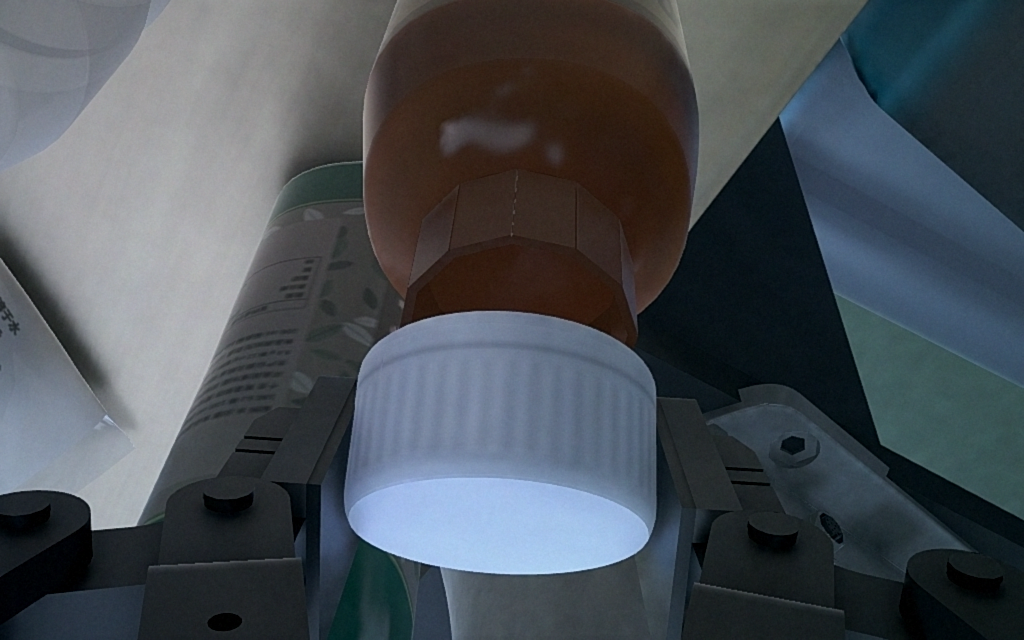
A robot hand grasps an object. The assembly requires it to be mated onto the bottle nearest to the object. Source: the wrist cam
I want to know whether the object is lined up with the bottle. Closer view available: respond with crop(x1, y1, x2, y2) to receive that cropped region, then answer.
crop(310, 210, 740, 640)
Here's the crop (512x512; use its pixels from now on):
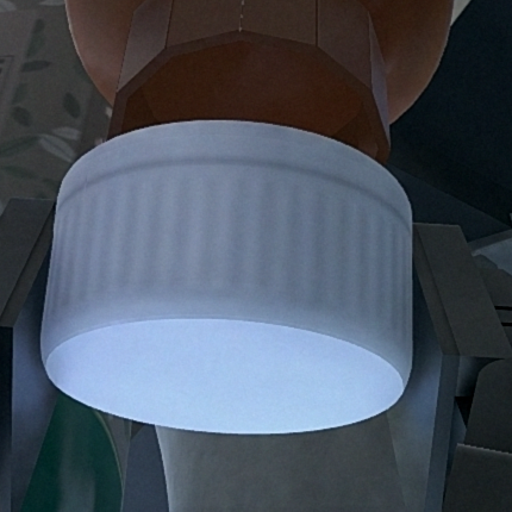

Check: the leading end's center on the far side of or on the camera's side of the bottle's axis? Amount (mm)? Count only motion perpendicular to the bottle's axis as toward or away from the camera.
0.2 mm to the camera's side

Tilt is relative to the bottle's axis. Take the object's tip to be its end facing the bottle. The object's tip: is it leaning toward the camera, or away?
toward

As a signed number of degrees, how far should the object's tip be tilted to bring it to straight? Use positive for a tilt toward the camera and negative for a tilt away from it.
-24°
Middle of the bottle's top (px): (246, 150)
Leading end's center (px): (235, 200)
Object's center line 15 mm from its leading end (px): (227, 329)
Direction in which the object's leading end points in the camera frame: [0.05, -0.88, 0.48]
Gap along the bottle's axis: 9.4 mm
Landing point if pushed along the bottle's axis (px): (239, 148)
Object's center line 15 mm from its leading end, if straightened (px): (227, 295)
